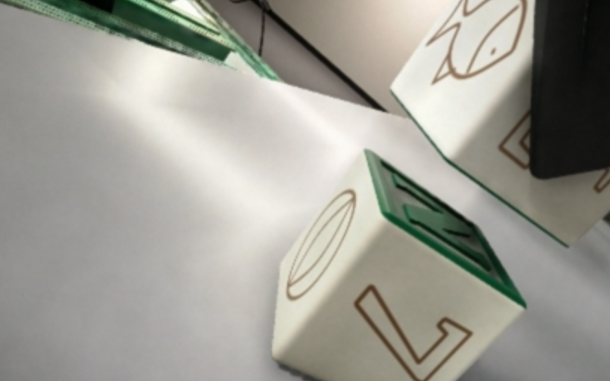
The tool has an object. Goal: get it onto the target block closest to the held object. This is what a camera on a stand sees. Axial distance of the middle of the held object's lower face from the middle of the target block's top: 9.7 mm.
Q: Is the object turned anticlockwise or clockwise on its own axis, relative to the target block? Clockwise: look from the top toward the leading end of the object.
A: Anticlockwise
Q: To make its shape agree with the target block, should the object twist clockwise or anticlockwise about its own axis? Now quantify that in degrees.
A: Clockwise, 9°
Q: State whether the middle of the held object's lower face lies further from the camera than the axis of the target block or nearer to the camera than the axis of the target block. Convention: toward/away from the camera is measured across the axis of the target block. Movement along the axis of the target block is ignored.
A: Further
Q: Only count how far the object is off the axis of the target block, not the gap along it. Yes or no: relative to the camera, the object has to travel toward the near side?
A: Yes
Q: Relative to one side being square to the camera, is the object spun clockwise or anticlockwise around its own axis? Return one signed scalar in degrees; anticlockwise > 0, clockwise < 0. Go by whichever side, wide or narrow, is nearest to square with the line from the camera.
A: +34
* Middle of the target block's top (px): (442,220)
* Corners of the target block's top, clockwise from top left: (363,142), (480,226), (533,310), (383,212)
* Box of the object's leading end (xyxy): [385, 88, 571, 253]
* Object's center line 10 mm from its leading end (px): (516,118)
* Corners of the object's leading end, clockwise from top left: (385,88), (495,172), (571,253), (442,161)
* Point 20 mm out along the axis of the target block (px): (525,123)
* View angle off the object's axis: 85°
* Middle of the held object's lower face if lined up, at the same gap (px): (481,175)
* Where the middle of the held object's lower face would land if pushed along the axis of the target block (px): (438,212)
